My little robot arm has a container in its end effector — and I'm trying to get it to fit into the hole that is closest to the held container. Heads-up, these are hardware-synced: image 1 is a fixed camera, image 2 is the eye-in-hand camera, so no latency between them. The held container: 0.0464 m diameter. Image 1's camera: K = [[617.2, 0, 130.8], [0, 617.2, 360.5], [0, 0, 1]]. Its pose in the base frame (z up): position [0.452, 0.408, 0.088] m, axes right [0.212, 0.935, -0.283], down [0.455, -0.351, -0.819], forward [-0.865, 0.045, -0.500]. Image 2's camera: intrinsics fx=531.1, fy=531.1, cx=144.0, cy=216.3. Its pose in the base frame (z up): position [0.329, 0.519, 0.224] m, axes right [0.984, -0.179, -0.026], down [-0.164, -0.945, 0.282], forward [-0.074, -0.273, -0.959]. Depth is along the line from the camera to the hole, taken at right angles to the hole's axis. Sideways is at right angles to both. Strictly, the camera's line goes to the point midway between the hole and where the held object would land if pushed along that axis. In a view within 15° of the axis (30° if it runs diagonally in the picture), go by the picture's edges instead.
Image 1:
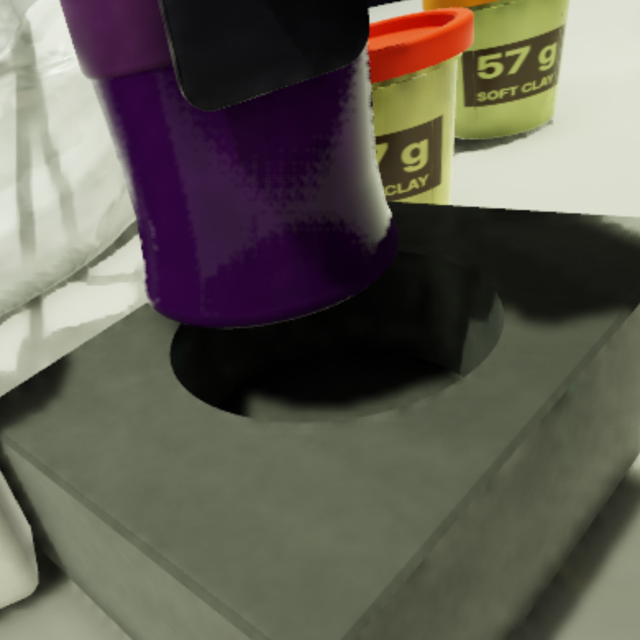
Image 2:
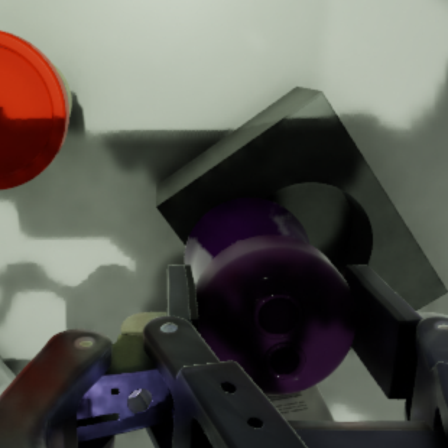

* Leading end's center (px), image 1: (265, 265)
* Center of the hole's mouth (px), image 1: (321, 321)
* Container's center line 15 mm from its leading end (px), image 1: (250, 189)
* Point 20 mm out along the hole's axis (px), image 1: (303, 201)
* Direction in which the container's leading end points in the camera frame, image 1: [0.28, 0.82, 0.50]
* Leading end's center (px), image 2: (246, 256)
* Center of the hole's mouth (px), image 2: (305, 246)
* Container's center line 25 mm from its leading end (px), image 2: (257, 283)
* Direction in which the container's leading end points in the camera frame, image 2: [0.03, -0.28, 0.96]
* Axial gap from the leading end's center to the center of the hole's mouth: 1.5 mm
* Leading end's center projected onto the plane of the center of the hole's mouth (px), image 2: (245, 255)
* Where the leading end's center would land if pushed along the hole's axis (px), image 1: (267, 272)

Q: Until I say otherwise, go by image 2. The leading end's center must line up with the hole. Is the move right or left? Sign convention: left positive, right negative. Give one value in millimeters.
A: -20.6

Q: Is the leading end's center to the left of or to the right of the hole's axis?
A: Left

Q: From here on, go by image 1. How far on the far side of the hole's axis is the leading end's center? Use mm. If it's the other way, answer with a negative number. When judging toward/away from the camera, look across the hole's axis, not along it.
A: 21.2
